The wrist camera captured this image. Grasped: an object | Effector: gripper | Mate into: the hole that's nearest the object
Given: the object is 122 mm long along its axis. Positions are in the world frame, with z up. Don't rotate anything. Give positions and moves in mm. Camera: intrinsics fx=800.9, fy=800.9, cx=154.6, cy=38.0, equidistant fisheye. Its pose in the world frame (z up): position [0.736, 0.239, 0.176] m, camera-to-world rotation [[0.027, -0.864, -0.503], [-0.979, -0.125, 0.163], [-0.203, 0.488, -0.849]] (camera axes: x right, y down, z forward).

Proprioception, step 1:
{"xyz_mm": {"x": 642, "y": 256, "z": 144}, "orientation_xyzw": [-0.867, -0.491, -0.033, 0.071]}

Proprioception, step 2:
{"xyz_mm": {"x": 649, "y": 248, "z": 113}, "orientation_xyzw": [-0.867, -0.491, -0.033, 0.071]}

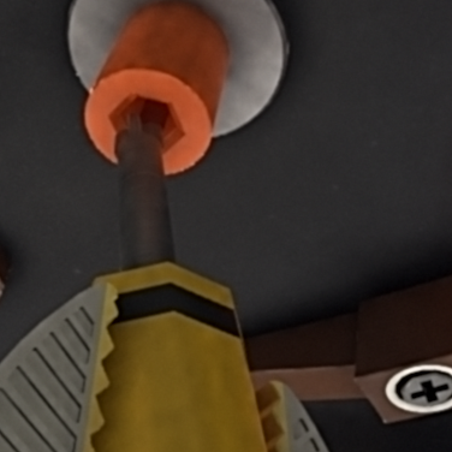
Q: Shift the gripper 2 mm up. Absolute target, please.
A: {"x": 649, "y": 248, "z": 115}
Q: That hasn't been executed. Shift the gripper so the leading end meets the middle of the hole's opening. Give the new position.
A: {"x": 649, "y": 246, "z": 111}
